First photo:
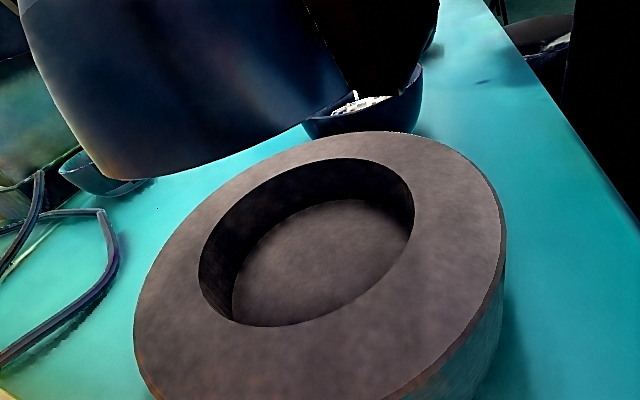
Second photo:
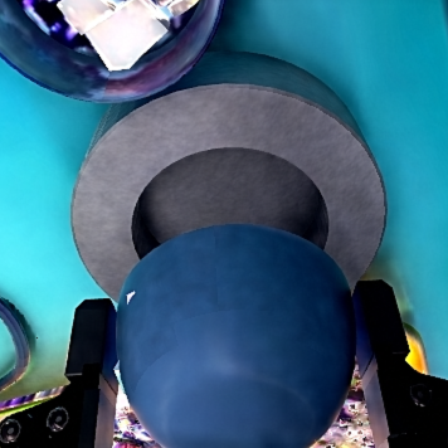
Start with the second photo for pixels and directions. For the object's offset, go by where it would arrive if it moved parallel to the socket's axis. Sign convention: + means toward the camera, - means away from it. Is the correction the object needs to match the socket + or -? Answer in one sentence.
The correction is -.
